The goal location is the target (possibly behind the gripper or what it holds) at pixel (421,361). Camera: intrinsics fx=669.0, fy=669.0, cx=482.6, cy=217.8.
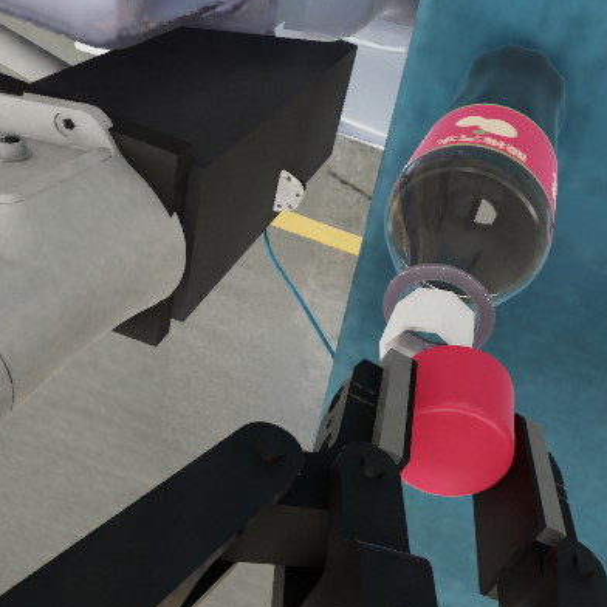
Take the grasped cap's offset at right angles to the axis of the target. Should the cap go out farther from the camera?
Yes

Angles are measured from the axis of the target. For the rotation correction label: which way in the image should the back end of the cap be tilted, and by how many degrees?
Left, 7°

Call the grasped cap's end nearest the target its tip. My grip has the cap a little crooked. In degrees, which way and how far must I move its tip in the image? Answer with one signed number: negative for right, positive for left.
-7°

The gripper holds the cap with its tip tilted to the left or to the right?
The tip is tilted to the left.

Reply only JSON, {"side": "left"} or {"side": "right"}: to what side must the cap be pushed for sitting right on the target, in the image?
{"side": "left"}

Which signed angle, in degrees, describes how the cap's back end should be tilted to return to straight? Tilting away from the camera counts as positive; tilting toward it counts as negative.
+2°

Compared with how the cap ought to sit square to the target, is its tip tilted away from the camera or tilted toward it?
Away from the camera

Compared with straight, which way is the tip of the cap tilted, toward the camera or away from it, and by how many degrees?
Away from the camera, 2°
